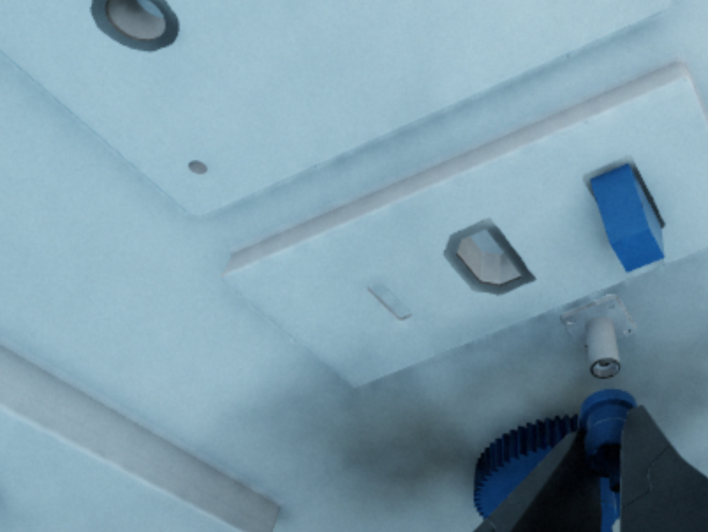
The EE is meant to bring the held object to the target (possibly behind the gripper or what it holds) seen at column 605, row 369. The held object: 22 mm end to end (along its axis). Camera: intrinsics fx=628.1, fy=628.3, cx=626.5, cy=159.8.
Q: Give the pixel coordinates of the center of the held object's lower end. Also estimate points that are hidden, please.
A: x=608, y=407
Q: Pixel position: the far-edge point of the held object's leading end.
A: x=611, y=427
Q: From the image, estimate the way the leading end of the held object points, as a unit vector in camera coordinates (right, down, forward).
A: [-0.12, -0.46, 0.88]
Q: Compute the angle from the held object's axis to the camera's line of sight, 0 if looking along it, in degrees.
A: 50°
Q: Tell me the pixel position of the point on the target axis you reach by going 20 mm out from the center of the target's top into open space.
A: x=615, y=438
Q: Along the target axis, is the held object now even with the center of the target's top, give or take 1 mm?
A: No
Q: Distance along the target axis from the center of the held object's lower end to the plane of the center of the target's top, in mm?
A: 11.9 mm
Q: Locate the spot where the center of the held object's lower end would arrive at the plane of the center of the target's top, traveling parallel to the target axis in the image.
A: x=603, y=368
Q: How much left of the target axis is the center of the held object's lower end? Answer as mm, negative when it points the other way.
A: 0.6
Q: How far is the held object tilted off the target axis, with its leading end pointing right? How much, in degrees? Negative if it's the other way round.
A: 1
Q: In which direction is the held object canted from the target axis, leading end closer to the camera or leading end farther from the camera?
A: Farther
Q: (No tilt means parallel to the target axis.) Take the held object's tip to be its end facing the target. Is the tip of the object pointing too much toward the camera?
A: No
